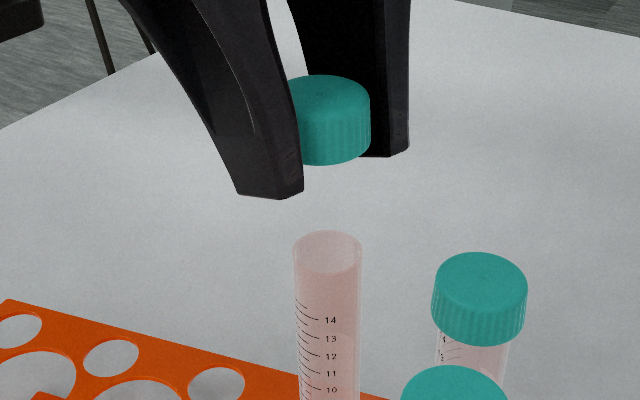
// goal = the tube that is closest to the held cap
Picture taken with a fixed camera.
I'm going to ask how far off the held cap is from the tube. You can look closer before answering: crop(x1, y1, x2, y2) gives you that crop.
crop(160, 0, 500, 340)
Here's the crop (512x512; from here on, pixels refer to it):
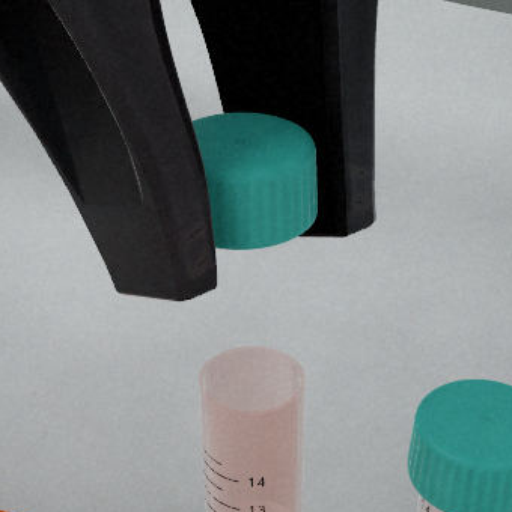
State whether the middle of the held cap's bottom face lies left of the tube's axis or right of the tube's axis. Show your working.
Lower end at (240, 210), tube at (251, 378)
Gap along the axis ≈ 30.6 mm
Pushed straight on, it lands at (242, 382)
Its miss has a component of 9.4 px left
Scale that way ≈ 6.44 px/mm
Offset = 9.4 / 6.44 = 1.5 mm
Answer: left
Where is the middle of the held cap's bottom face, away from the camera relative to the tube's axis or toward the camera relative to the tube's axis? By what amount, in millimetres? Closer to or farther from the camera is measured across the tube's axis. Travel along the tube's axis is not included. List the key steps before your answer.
Lower end at (240, 210), tube at (251, 378)
Gap along the axis ≈ 30.6 mm
Pushed straight on, it lands at (242, 382)
Its miss has a component of 3.8 px toward the camera
Scale that way ≈ 4.05 px/mm
Offset = 3.8 / 4.05 = 0.9 mm
Answer: toward, 0.9 mm
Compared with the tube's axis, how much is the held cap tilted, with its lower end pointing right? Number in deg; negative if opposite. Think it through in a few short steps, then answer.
Lower end at (240, 210)
10 mm back along its center line: (240, 145)
If it were straight, that would be at (240, 145)
The difference has a component of 0.1 px right
At about 7.47 px/mm, that's 0.1 / 7.47 = 0.0 mm
Its top leans asin(0.0 / 10) = 0° that way
Answer: 0
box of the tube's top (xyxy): [197, 346, 305, 414]
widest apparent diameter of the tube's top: 108 px
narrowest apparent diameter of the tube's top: 68 px
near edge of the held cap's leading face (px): (240, 251)
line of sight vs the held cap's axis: 60°
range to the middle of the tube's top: 17.0 cm
